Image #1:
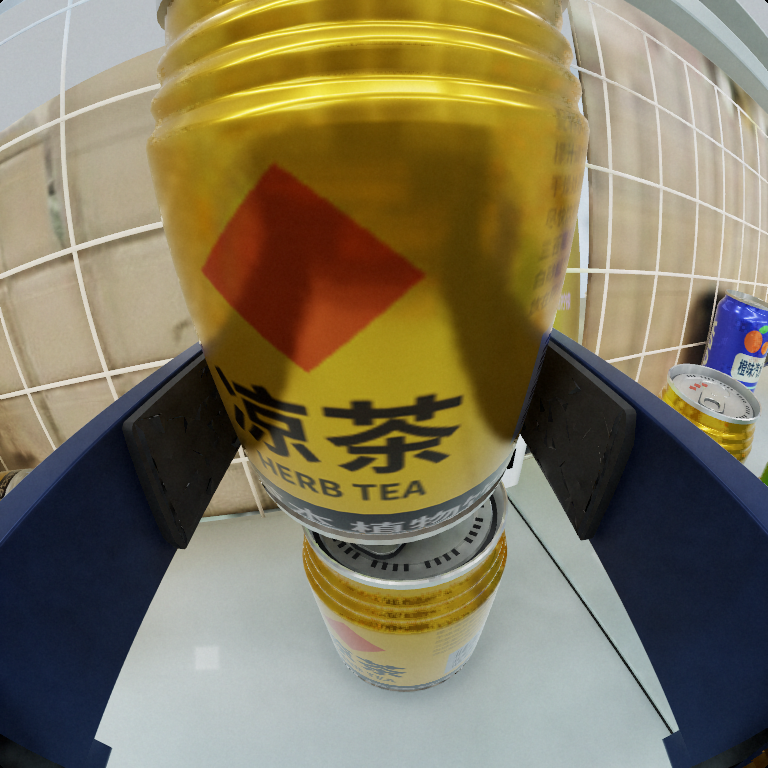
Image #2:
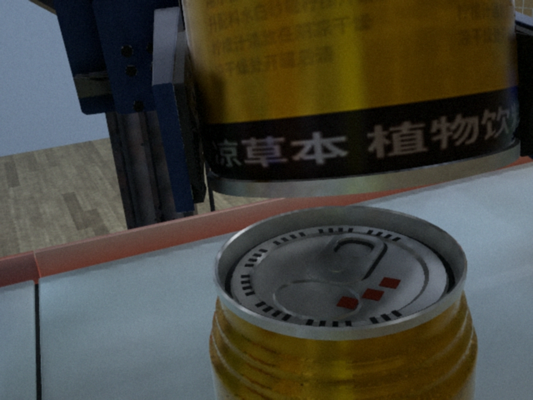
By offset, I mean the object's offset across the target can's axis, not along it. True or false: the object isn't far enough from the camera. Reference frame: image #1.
False
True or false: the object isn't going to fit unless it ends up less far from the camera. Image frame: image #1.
True
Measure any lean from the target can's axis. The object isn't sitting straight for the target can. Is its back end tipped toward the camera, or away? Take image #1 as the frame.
Toward
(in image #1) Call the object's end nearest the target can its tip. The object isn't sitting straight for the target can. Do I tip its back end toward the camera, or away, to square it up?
Away
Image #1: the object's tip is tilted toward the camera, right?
no
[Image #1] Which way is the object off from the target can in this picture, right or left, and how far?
Left, 5.2 mm
